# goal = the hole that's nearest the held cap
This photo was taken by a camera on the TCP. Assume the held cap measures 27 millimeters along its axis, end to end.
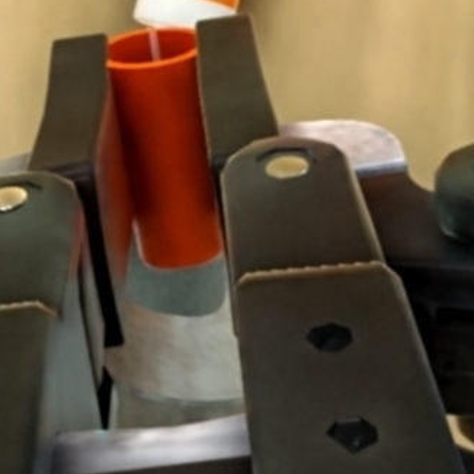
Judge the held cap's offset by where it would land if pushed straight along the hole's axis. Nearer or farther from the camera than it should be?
nearer
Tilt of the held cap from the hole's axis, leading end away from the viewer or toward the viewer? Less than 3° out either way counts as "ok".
toward
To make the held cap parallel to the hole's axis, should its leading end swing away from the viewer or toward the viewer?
away
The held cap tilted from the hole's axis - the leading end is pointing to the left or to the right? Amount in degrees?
right, 24.1°
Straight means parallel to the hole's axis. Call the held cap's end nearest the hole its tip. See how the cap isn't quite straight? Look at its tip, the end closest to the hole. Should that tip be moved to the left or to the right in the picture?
Left
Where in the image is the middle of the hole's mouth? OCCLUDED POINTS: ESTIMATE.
(168, 270)
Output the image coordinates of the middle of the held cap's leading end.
(181, 250)
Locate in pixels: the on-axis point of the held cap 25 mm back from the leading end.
(154, 64)
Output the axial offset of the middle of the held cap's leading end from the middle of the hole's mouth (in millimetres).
5 mm
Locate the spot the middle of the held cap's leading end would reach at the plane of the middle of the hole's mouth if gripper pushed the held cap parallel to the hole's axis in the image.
(171, 280)
